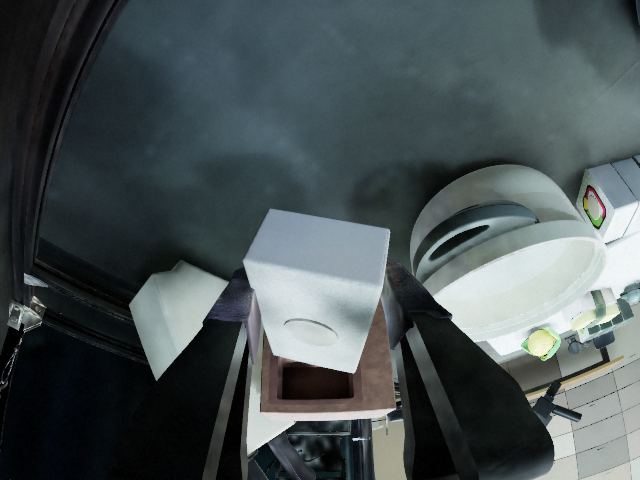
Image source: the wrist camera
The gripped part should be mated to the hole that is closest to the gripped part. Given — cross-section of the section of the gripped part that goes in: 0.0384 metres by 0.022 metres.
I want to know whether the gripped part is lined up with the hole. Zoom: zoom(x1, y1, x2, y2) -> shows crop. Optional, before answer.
zoom(230, 200, 480, 450)
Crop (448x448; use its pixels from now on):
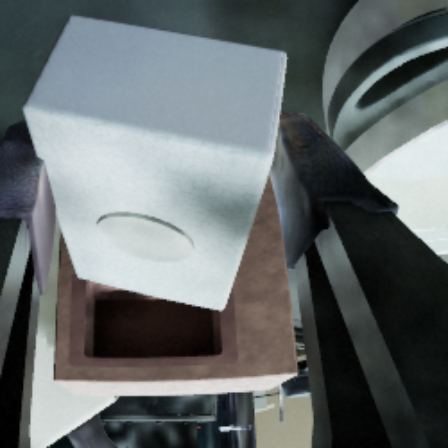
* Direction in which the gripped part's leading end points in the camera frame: [0.00, 0.66, 0.75]
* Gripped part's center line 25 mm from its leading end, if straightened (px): (158, 221)
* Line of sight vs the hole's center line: 12.6°
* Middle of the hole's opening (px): (152, 318)
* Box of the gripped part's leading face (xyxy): [75, 206, 239, 312]
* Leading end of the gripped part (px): (159, 257)
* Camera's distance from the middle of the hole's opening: 17.8 cm
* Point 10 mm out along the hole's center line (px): (152, 311)
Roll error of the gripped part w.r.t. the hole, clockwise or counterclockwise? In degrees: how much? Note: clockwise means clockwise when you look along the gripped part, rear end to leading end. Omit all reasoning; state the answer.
15.0° clockwise
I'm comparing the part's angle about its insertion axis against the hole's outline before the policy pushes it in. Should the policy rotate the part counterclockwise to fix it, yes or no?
Yes.
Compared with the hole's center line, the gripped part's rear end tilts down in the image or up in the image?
Up
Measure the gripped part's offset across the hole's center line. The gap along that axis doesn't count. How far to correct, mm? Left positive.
2 mm
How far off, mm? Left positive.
-2 mm
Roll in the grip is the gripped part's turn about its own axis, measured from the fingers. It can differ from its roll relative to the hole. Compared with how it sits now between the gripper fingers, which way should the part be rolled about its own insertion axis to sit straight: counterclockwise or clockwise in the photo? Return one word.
counterclockwise
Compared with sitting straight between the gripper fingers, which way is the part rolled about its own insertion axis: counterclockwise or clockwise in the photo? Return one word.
clockwise
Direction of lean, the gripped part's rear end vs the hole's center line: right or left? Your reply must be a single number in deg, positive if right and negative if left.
0.2
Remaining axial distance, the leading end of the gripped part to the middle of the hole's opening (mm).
Hard to tell from nearly end-on: roughly 26 to 45 mm. A side view would settle it.
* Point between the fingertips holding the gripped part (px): (163, 118)
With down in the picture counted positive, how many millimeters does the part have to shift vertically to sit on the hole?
9 mm
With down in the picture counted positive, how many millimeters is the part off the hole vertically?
-9 mm
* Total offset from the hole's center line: 9 mm
